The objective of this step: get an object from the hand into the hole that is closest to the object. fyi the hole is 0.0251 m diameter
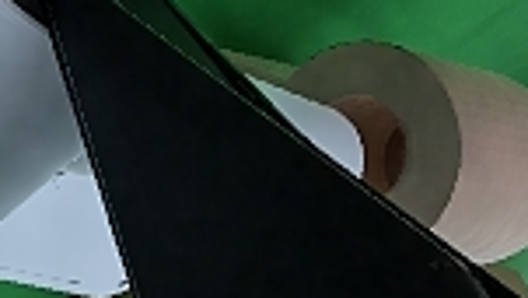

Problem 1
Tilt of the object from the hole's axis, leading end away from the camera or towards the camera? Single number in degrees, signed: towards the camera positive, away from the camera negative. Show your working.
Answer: Leading end at (310, 161)
50 mm back along its center line: (197, 127)
If it were straight, that would be at (160, 142)
The difference has a component of 32.0 px towards the camera
At about 4.28 px/mm, that's 32.0 / 4.28 = 7.5 mm
Its rear end leans asin(7.5 / 50) = 9° that way, so its leading end points away from the camera
Answer: -9

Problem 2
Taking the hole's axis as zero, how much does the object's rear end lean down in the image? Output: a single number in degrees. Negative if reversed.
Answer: -4

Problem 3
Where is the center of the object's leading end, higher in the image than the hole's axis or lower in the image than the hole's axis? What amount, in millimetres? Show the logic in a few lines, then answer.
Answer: Leading end at (310, 161), hole at (354, 150)
Gap along the axis ≈ 15.8 mm
Pushed straight in, it lands at (349, 166)
Its miss has a component of 16.9 px down in the image
Scale that way ≈ 4.44 px/mm
Offset = 16.9 / 4.44 = 3.8 mm
Answer: 3.8 mm lower

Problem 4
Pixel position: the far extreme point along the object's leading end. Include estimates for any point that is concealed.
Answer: (259, 153)

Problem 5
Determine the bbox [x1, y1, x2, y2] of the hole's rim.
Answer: [305, 94, 406, 205]

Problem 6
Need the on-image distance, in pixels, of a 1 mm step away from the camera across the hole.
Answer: 4.0

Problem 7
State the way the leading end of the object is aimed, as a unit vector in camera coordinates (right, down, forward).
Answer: [0.63, 0.18, 0.75]

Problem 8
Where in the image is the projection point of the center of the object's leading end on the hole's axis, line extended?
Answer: (315, 144)
